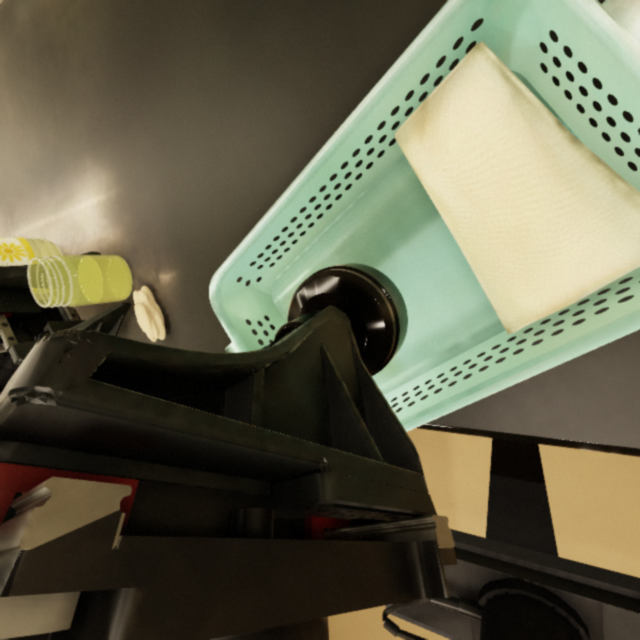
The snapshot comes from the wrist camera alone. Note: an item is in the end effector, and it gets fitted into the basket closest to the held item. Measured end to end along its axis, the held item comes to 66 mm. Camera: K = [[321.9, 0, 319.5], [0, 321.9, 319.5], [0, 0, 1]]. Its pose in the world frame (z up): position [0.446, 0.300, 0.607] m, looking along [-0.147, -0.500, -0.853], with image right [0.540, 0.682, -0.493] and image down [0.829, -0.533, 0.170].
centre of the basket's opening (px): (383, 275)
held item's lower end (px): (353, 317)
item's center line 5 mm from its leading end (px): (350, 319)
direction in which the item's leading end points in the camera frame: [0.46, -0.23, 0.86]
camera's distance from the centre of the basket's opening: 19.9 cm
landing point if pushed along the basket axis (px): (361, 314)
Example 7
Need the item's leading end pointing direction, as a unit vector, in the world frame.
[-0.07, 0.01, -1.00]
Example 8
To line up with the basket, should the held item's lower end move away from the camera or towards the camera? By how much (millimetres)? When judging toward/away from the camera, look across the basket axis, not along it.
towards, 21 mm
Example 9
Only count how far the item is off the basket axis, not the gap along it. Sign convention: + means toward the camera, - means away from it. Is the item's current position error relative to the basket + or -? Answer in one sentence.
The error is -.
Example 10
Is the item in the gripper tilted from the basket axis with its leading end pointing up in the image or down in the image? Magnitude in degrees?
up, 4 degrees
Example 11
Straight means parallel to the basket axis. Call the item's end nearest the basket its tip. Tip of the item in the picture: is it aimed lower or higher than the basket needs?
higher
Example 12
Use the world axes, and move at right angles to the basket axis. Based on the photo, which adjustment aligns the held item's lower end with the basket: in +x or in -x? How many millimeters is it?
-x, 11 mm
